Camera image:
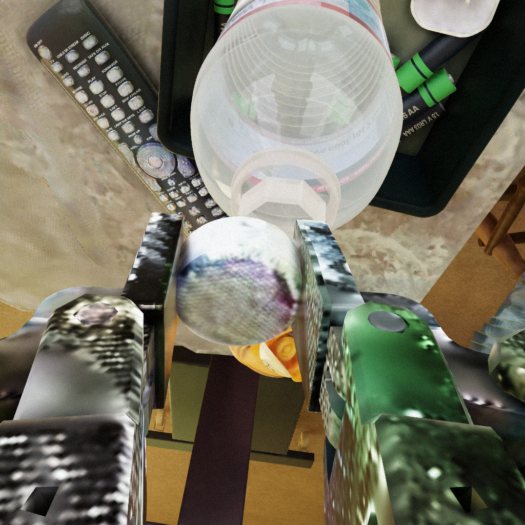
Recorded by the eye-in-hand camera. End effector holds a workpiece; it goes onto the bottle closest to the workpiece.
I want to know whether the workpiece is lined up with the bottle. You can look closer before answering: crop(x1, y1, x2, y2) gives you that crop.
crop(120, 120, 360, 360)
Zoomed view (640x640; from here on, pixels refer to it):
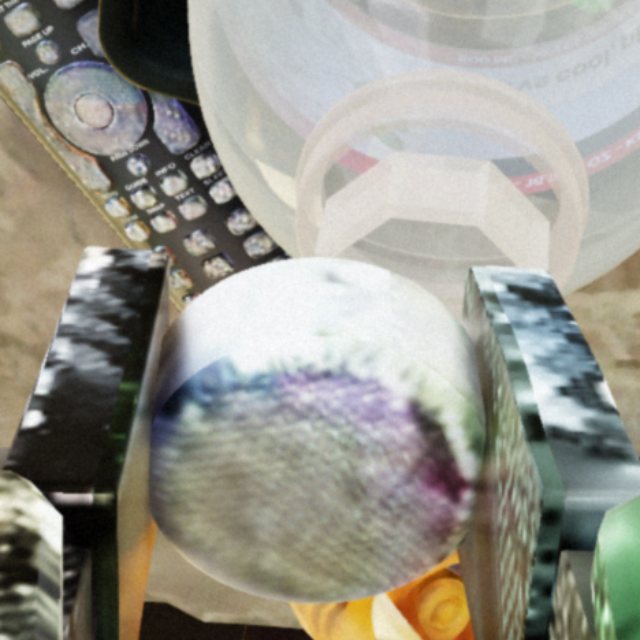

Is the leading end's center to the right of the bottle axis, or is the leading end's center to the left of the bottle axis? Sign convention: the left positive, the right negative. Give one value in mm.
+8

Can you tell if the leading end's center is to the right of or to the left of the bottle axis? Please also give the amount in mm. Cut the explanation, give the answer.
8 mm left

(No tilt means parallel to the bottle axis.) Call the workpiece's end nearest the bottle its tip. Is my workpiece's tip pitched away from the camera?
Yes.

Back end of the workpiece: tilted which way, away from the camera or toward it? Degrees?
Toward the camera, 9°

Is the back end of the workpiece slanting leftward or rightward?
It slants rightward.

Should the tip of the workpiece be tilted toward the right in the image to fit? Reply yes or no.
yes

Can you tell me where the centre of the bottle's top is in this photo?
x=427, y=301

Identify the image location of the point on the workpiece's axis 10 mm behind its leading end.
x=317, y=481

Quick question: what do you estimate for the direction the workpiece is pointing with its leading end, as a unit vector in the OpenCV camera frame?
[-0.04, -0.59, 0.81]

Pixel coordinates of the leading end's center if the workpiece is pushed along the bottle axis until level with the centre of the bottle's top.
x=340, y=290

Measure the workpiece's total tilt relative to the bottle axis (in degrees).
12
